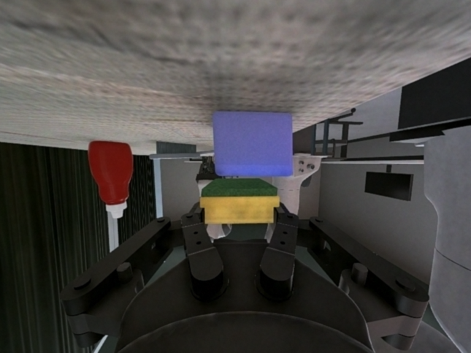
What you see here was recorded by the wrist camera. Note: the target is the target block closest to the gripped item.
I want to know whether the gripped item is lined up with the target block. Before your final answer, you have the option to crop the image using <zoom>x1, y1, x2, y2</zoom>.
<zoom>180, 100, 340, 260</zoom>
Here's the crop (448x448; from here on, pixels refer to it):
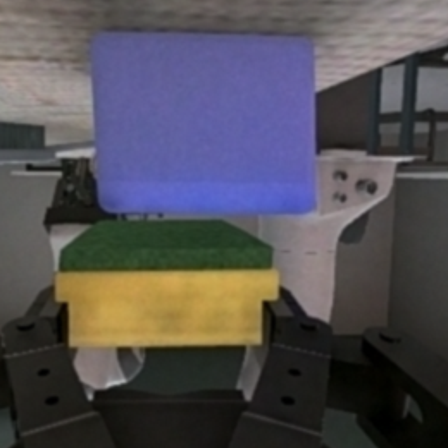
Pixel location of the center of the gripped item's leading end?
[162, 230]
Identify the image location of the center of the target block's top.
[197, 208]
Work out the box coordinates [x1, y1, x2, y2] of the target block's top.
[102, 202, 321, 216]
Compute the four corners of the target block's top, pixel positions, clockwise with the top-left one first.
[113, 202], [257, 203], [321, 216], [102, 215]
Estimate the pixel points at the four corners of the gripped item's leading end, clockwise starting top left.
[56, 249], [97, 220], [222, 219], [277, 247]
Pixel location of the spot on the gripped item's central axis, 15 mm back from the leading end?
[163, 265]
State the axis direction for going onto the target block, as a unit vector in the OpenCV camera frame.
[0.01, -1.00, -0.09]
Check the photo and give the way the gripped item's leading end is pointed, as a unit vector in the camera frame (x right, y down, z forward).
[-0.01, -1.00, -0.08]
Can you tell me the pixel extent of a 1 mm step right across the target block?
2.6
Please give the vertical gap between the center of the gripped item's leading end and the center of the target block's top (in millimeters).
10
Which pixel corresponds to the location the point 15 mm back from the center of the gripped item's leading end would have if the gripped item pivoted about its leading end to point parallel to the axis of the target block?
[162, 265]
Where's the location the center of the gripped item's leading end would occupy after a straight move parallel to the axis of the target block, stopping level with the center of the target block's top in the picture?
[163, 205]
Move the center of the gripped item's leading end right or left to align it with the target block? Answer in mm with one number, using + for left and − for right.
-14
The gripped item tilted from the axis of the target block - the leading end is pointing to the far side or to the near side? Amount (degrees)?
0°
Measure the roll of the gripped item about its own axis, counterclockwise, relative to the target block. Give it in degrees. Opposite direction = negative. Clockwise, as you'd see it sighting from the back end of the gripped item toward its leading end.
+2
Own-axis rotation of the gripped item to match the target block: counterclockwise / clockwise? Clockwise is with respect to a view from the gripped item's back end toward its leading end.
Clockwise
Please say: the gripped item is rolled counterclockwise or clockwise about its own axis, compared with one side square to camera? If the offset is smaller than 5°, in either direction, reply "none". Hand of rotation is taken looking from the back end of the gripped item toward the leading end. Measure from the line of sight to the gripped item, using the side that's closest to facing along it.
none
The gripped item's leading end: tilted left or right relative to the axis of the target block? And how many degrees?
1° left
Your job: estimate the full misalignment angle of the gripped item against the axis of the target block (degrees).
1
